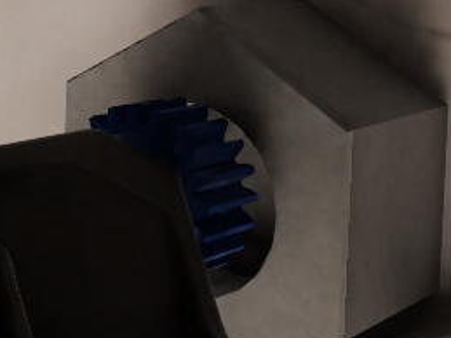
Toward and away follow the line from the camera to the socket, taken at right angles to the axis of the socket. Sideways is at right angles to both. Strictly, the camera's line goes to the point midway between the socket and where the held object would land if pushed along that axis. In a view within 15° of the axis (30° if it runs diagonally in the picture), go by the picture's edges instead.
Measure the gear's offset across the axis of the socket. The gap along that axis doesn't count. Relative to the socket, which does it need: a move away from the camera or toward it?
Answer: away
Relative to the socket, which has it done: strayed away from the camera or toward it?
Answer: toward
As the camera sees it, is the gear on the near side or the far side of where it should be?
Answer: the near side
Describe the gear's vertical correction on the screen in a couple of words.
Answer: Move it down
